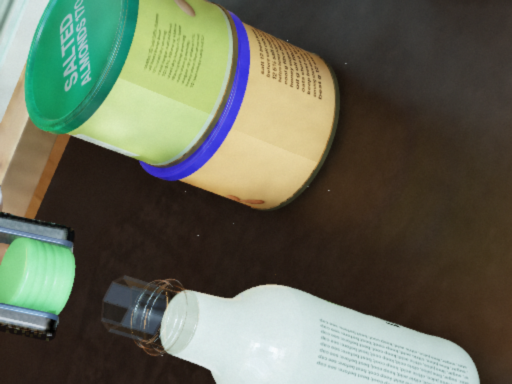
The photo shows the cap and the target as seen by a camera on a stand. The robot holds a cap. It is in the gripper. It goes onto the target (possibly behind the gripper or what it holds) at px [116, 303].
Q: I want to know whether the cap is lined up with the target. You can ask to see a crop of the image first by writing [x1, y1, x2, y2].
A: [0, 160, 180, 340]
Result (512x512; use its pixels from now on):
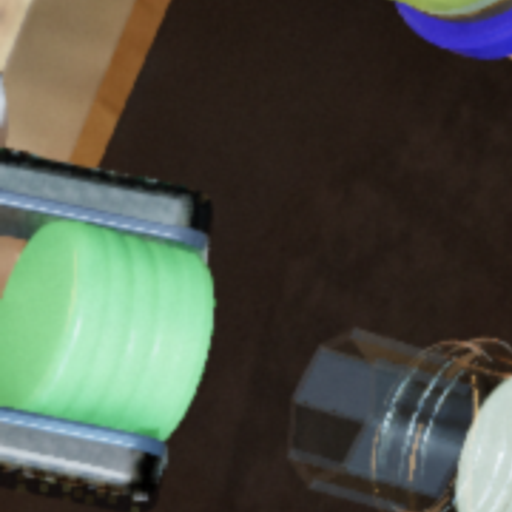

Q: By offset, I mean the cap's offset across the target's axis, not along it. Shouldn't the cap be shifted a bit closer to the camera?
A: No

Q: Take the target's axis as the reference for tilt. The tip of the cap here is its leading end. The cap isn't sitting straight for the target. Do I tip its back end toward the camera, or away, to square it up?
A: Toward

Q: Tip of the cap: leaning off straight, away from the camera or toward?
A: Toward
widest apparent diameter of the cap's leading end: 214 px
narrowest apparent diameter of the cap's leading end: 82 px
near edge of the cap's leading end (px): (206, 364)
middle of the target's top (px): (331, 407)
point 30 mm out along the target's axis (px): (123, 345)
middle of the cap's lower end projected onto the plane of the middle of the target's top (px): (346, 405)
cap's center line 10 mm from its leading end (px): (90, 331)

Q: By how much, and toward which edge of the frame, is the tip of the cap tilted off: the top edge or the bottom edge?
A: 2° toward the top edge
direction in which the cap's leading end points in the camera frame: [0.83, 0.27, 0.48]
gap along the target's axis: 26.0 mm
